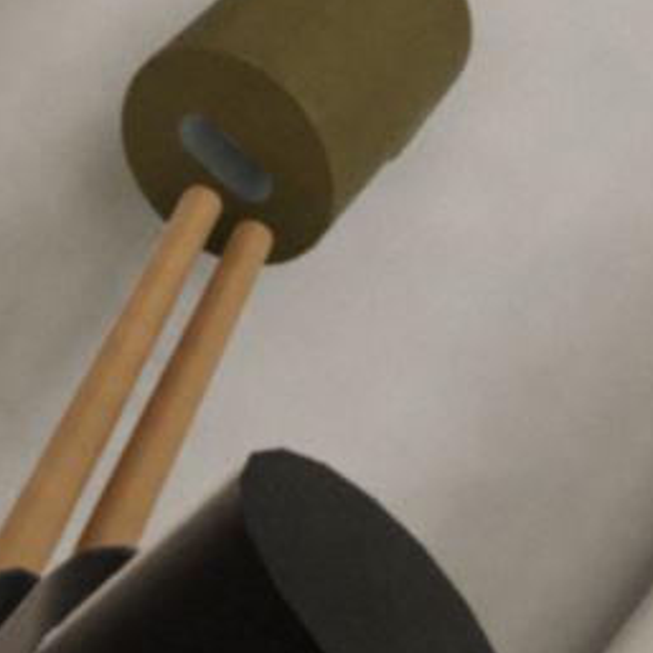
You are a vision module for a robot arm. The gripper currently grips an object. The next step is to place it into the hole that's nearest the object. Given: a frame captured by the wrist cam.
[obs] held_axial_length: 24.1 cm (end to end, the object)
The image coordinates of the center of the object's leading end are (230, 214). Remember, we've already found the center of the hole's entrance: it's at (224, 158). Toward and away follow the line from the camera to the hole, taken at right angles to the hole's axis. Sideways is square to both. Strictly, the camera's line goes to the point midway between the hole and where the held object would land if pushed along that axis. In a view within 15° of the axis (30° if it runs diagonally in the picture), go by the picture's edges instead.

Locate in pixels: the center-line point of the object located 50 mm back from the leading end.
(69, 538)
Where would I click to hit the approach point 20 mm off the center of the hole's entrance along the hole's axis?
(138, 245)
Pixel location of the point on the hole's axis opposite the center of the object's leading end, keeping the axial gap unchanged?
(188, 195)
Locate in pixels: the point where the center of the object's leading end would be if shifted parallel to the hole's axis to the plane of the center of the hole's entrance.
(265, 177)
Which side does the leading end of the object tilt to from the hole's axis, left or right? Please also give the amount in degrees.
left, 12°
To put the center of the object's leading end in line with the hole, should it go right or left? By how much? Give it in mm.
left, 5.2 mm
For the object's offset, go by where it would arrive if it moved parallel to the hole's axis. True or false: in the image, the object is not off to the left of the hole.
True
